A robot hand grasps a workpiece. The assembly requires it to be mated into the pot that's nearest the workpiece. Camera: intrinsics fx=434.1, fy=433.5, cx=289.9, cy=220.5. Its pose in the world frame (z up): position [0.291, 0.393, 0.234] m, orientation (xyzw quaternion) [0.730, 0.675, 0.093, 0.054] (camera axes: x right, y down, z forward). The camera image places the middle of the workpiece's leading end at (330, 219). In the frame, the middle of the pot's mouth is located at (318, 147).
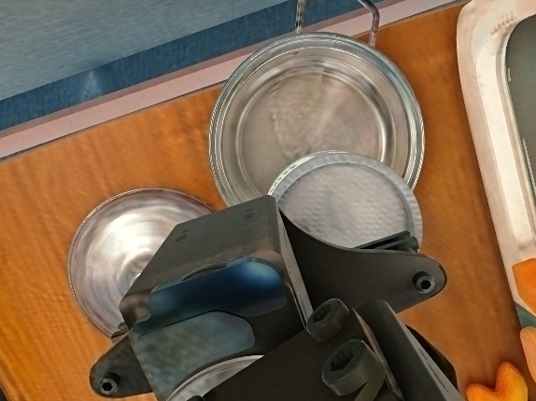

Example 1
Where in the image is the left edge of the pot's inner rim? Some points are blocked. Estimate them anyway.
(211, 148)
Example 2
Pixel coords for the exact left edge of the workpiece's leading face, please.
(261, 220)
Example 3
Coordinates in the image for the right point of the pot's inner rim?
(421, 147)
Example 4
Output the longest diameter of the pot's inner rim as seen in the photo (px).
214 px
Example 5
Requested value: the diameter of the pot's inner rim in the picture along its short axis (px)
208 px
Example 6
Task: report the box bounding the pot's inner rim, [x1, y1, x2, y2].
[211, 35, 421, 249]
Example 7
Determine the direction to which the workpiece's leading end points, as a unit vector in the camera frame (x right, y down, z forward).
[-0.06, -0.20, 0.98]
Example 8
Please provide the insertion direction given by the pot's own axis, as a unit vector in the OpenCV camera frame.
[-0.06, -0.20, 0.98]
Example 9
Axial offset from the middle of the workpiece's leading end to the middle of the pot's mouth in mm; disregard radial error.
Hard to tell when looking along the axis: probably 0 to 20 mm. A side view would help.
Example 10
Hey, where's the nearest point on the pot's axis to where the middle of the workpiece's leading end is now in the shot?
(319, 148)
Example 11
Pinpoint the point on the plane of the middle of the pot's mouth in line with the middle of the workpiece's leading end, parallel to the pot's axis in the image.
(329, 218)
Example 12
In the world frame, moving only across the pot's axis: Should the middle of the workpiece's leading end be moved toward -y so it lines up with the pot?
yes
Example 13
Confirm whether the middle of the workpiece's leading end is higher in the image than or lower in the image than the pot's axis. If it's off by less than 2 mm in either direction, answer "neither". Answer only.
lower
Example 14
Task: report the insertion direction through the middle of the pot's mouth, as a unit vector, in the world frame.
[0.00, 0.00, -1.00]
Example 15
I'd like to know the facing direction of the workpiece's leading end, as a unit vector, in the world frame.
[0.01, 0.01, -1.00]
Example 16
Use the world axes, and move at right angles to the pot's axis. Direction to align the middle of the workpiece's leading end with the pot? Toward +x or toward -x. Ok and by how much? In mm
-x, 34 mm
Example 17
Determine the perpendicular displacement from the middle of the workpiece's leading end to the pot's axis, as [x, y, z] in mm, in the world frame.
[-33.8, -3.6, 0.0]
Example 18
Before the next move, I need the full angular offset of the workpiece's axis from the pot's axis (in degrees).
1 degree
